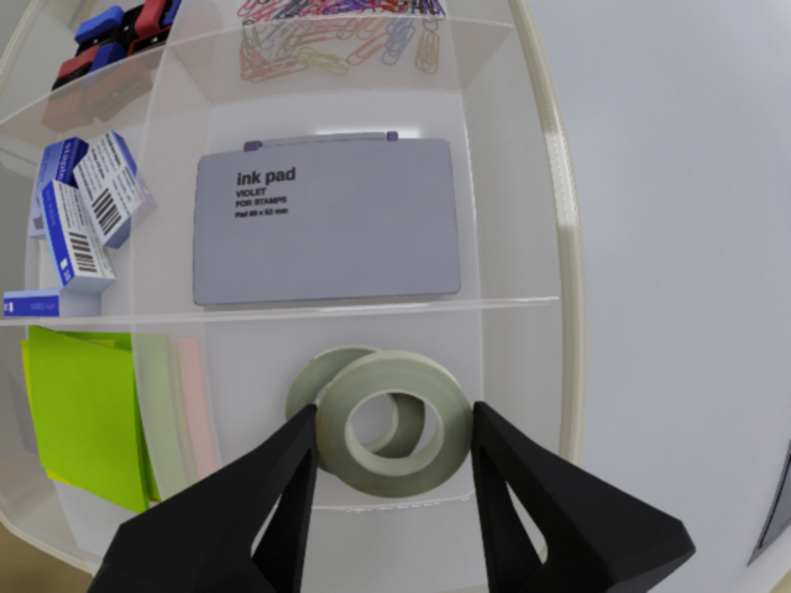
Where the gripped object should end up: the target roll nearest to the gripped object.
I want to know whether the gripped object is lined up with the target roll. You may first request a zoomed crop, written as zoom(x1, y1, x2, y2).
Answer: zoom(240, 190, 580, 530)
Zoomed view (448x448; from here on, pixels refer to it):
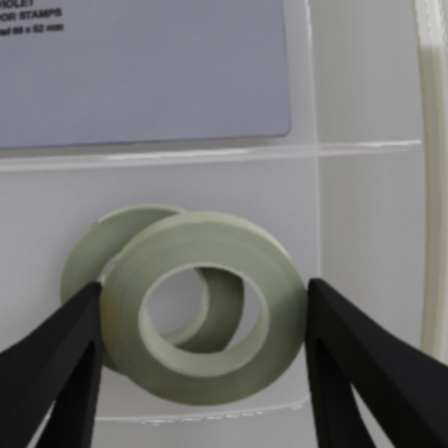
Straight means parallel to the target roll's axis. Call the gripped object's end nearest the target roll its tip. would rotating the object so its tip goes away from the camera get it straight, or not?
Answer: yes
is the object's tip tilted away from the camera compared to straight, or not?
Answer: no
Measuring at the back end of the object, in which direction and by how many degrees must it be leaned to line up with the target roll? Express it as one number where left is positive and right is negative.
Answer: -4°
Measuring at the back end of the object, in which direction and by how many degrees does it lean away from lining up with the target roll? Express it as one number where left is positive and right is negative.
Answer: +4°
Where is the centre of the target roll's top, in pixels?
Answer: (151, 299)
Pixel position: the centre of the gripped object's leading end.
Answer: (203, 306)
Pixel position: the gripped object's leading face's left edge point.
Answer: (106, 307)
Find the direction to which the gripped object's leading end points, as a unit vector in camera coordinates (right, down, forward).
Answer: [-0.01, -0.07, 1.00]
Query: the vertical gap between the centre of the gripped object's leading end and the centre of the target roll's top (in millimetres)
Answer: 6.8 mm
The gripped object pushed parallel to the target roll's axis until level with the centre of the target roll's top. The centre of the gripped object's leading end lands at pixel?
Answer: (201, 297)
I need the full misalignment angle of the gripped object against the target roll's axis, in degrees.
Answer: 6°
